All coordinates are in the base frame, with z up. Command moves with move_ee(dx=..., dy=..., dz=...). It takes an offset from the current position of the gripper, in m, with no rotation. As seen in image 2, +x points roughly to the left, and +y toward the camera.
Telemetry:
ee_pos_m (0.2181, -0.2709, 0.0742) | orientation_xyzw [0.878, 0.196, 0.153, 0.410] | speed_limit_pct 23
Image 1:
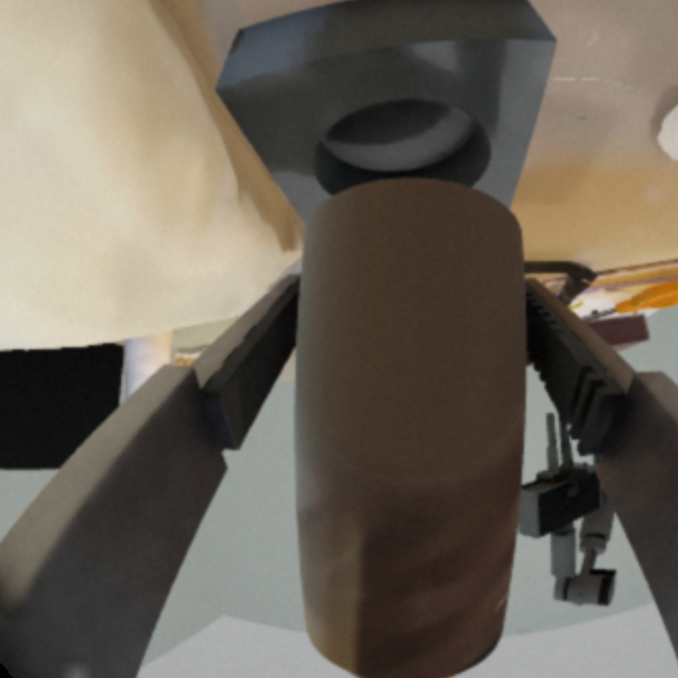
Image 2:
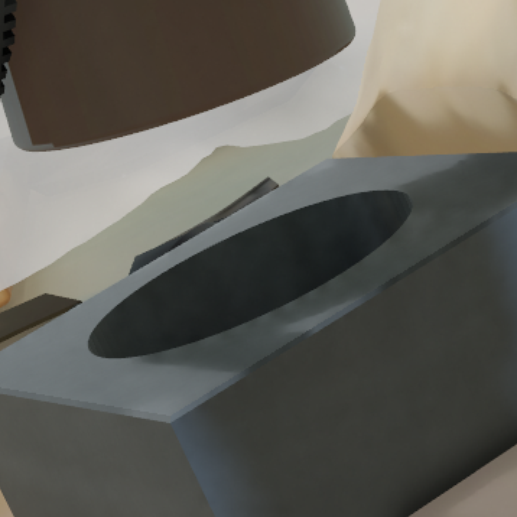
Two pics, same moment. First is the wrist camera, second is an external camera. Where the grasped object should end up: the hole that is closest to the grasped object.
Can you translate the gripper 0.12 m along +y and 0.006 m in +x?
move_ee(dx=0.0060, dy=0.1200, dz=0.0000)

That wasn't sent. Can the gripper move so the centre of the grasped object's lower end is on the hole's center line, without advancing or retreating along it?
move_ee(dx=0.0042, dy=-0.0076, dz=0.0000)
